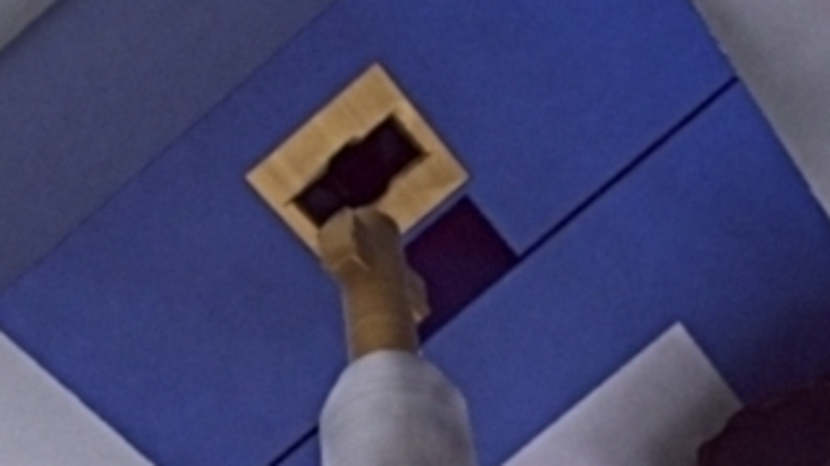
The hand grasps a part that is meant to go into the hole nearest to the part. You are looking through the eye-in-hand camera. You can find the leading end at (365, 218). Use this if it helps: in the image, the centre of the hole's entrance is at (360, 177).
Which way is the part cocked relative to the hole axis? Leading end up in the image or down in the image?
up
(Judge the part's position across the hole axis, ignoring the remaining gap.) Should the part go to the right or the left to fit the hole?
It should go to the right.
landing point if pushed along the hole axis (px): (310, 143)
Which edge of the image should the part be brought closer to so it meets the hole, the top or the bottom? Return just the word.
bottom
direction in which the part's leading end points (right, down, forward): [-0.05, -0.65, 0.76]
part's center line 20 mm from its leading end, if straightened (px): (440, 319)
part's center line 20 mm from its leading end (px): (384, 352)
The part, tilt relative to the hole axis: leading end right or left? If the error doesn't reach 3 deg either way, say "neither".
right
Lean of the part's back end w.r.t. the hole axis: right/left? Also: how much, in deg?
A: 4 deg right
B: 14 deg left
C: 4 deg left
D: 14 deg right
B
